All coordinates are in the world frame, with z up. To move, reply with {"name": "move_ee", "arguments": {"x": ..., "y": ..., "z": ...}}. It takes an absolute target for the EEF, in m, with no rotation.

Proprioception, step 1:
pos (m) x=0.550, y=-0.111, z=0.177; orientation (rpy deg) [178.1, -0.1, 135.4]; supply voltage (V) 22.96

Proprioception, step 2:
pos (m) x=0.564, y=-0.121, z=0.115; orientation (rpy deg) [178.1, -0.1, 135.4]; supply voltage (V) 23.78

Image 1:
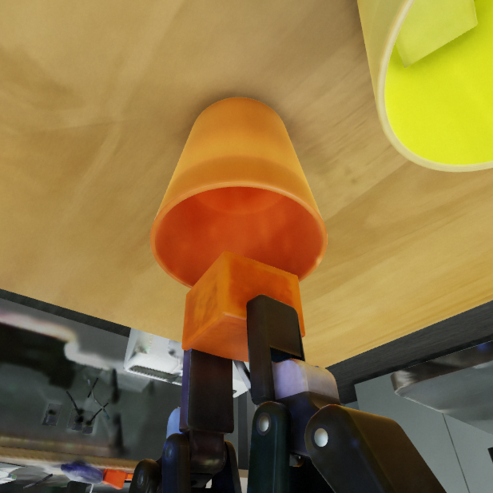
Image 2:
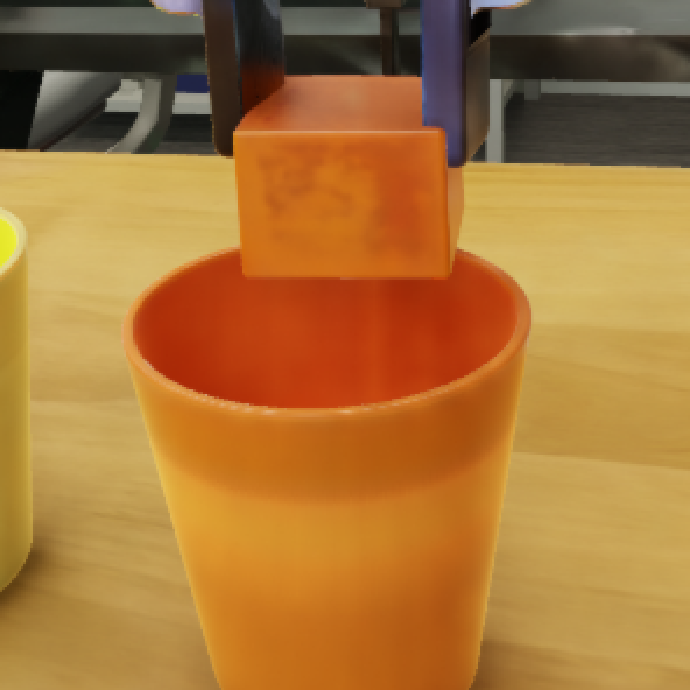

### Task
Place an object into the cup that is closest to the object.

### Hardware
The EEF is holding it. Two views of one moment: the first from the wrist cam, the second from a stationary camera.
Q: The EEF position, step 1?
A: x=0.550, y=-0.111, z=0.177
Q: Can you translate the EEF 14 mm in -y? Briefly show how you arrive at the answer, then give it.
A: Now at x=0.564, y=-0.121, z=0.115
Move by x=0.000, y=-0.014, z=0.000
x: 0.564 + 0.000 = 0.564
y: -0.121 - 0.014 = -0.135
z: 0.115 + 0.000 = 0.115
So: {"name": "move_ee", "arguments": {"x": 0.564, "y": -0.135, "z": 0.115}}
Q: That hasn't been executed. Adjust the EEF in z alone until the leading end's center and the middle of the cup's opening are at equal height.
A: {"name": "move_ee", "arguments": {"x": 0.564, "y": -0.121, "z": 0.103}}
